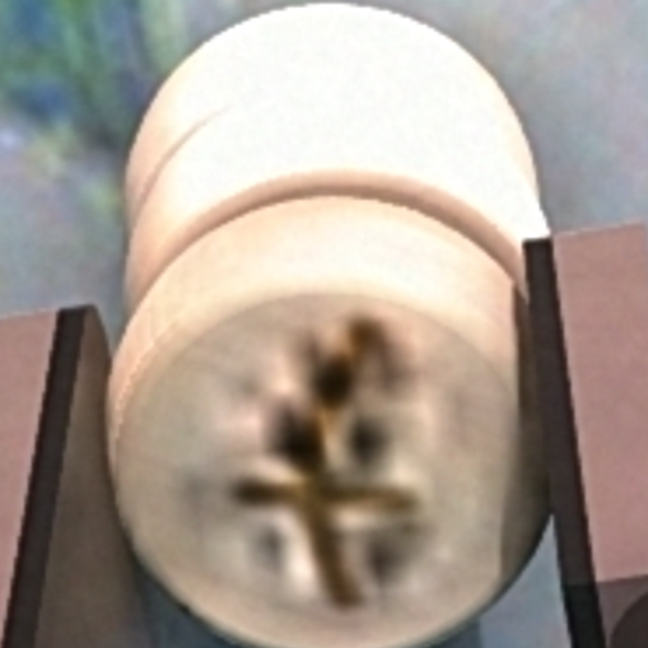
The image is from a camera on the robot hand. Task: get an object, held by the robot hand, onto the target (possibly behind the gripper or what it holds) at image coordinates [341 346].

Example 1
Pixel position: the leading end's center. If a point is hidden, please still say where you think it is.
(336, 388)
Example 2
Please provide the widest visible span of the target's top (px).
423 px
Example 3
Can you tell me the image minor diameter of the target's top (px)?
355 px
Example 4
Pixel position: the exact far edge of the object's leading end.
(338, 581)
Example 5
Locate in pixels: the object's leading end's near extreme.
(333, 188)
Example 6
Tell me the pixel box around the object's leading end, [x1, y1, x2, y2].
[118, 188, 554, 581]
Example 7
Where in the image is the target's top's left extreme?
(127, 350)
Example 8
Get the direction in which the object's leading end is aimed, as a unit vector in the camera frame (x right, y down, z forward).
[0.03, -0.32, 0.95]
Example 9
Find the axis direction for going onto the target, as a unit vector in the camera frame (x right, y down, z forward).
[0.00, -0.44, 0.90]
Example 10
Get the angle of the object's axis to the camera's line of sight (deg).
27 degrees
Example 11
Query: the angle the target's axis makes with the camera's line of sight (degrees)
33 degrees
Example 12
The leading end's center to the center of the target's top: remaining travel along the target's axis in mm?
3.8 mm
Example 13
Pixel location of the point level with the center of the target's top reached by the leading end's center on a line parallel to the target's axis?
(335, 350)
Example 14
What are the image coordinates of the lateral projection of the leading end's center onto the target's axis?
(342, 385)
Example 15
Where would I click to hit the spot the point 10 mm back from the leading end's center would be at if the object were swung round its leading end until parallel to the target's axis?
(338, 495)
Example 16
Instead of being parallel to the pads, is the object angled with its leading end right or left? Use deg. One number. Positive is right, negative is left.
1
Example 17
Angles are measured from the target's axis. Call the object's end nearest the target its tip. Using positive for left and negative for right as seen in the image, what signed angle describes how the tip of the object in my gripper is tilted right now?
-2°
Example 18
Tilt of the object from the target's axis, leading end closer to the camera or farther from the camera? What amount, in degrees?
Farther, 7 degrees
